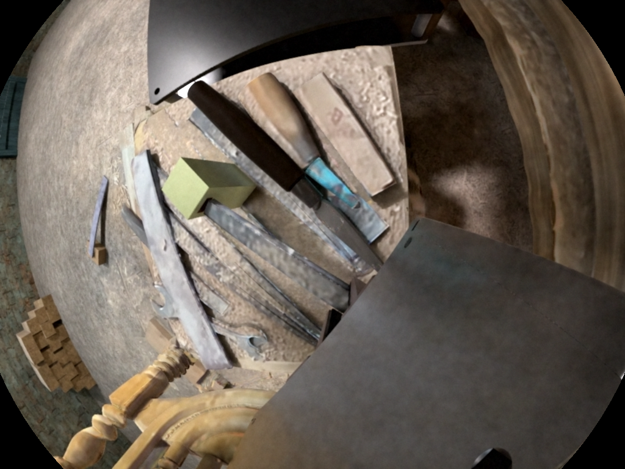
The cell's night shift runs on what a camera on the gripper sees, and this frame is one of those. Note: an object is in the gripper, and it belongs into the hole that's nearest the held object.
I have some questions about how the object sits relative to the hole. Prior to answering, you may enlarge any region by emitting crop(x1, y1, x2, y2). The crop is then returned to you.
crop(160, 180, 260, 280)
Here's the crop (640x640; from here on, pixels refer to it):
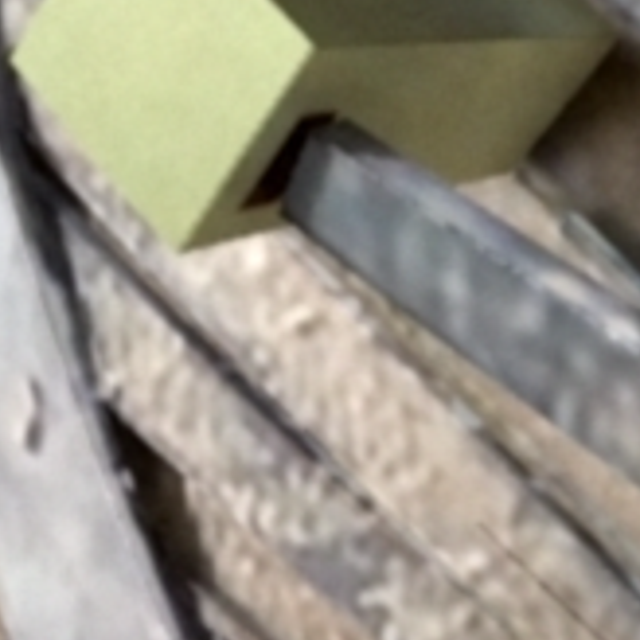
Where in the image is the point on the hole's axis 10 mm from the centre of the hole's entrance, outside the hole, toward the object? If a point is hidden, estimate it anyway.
x=338, y=214
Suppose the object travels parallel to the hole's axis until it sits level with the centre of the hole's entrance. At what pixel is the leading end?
x=296, y=151
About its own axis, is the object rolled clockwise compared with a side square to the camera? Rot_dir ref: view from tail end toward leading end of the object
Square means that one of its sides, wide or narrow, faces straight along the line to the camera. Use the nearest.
No
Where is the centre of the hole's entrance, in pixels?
x=288, y=160
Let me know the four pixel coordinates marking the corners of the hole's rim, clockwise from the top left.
x=300, y=116, x=339, y=111, x=277, y=201, x=237, y=210
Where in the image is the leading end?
x=307, y=163
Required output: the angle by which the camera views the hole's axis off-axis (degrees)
68°
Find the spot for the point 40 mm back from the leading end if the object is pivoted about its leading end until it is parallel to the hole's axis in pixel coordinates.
x=522, y=384
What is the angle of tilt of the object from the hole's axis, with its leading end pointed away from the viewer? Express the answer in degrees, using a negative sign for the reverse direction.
7
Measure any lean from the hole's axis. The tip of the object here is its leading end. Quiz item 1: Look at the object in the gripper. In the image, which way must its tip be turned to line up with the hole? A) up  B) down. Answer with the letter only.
A
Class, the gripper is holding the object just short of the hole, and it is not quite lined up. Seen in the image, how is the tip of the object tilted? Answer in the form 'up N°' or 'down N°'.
down 10°
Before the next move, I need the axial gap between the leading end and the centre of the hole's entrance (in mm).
2.3 mm
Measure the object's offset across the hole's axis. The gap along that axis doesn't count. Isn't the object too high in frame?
Yes
